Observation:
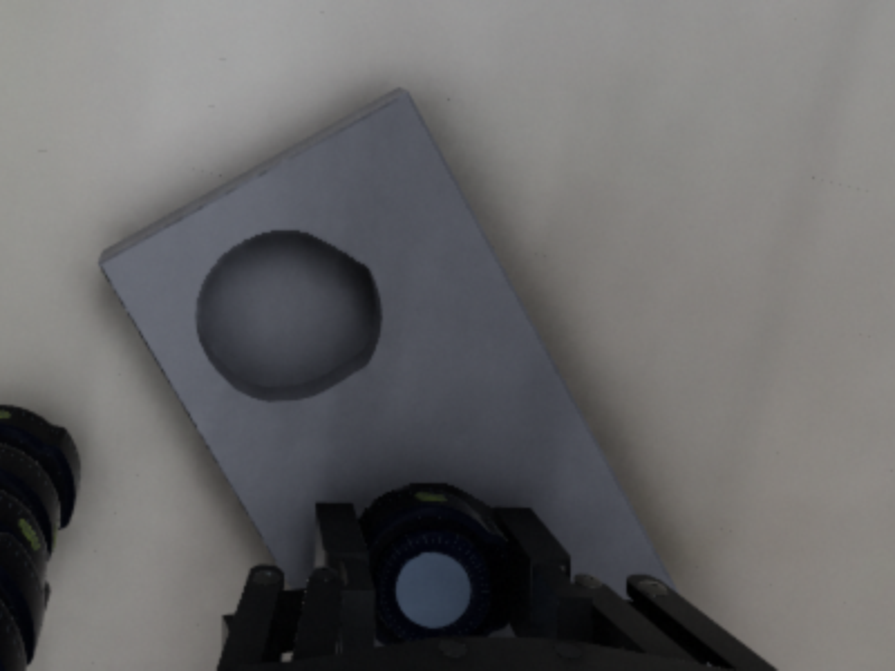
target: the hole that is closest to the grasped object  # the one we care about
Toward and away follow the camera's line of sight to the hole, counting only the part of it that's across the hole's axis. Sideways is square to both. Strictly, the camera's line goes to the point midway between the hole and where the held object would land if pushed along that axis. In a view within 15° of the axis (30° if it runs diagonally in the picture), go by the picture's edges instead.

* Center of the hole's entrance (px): (429, 563)
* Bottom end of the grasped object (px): (423, 560)
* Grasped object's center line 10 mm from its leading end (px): (435, 584)
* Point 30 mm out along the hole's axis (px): (470, 668)
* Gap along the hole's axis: 3 mm
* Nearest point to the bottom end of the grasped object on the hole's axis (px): (433, 573)
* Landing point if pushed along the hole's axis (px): (420, 550)
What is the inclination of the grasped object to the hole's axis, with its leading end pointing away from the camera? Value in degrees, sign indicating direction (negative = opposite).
7
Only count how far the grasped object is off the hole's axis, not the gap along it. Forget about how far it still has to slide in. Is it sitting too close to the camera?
Yes
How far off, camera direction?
3 mm too close to the camera.
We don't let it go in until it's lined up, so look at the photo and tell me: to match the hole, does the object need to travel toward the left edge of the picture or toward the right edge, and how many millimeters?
Toward the right edge, 1 mm
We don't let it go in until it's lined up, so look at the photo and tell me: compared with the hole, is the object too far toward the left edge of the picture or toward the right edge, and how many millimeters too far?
Toward the left edge, 1 mm
